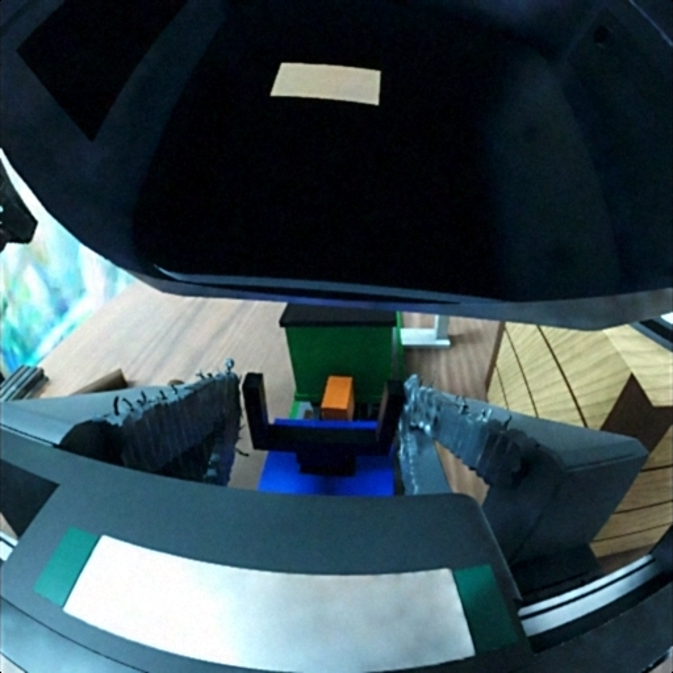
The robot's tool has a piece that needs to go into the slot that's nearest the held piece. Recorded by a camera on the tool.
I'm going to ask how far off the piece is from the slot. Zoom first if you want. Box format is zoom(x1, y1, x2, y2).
zoom(250, 340, 390, 480)
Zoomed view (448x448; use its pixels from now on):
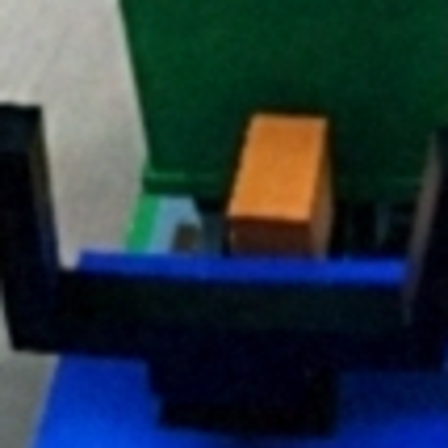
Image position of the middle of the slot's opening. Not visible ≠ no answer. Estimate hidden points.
(249, 398)
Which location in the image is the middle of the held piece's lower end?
(226, 383)
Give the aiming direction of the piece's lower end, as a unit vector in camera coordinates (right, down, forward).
[-0.06, 0.84, 0.55]
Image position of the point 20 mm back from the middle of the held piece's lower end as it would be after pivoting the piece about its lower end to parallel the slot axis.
(208, 287)
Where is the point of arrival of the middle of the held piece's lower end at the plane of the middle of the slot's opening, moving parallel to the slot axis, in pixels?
(229, 399)
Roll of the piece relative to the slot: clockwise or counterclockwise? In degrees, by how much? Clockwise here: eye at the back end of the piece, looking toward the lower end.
5 degrees counterclockwise
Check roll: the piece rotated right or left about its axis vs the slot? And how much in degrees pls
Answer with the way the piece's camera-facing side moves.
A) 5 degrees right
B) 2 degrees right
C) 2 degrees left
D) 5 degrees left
A
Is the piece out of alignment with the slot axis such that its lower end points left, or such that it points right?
left
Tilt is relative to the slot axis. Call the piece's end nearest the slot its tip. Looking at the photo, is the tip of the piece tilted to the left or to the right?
To the left.
